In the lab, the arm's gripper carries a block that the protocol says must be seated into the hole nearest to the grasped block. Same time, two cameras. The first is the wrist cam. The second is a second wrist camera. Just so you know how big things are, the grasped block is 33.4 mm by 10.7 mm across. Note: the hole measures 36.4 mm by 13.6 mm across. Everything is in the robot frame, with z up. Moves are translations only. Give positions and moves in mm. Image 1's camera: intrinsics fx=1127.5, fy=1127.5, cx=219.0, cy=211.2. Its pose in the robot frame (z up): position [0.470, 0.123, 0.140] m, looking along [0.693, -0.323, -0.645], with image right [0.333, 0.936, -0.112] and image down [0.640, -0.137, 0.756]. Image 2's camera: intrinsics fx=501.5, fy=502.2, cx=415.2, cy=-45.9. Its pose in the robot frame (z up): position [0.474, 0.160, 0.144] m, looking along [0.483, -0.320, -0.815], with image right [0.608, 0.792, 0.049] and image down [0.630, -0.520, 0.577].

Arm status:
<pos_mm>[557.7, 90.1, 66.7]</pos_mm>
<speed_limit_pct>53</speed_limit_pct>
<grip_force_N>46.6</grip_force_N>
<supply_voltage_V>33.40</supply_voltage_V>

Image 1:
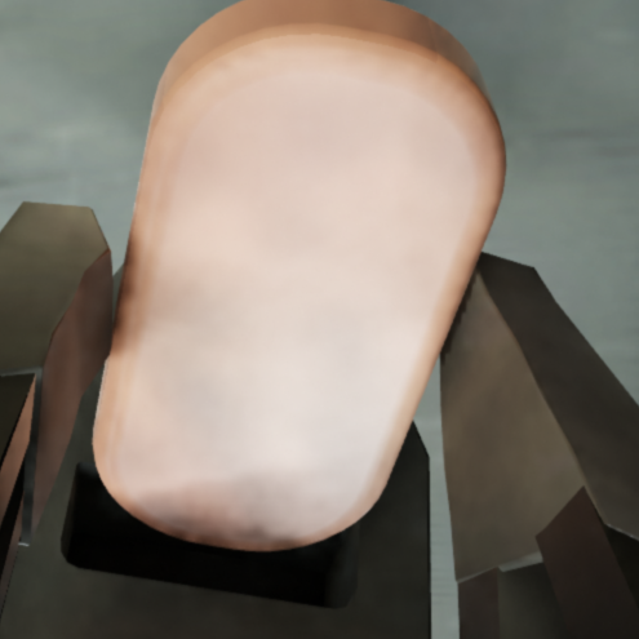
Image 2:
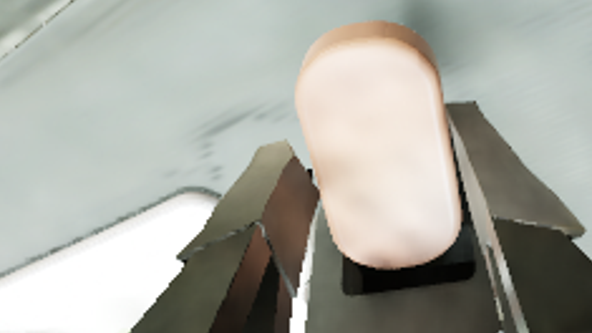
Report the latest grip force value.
46.6 N
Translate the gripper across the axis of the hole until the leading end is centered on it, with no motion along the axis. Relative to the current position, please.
[0.0, -0.1, 0.4]
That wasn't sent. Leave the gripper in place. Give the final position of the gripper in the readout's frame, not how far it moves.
[557.7, 90.1, 66.7]
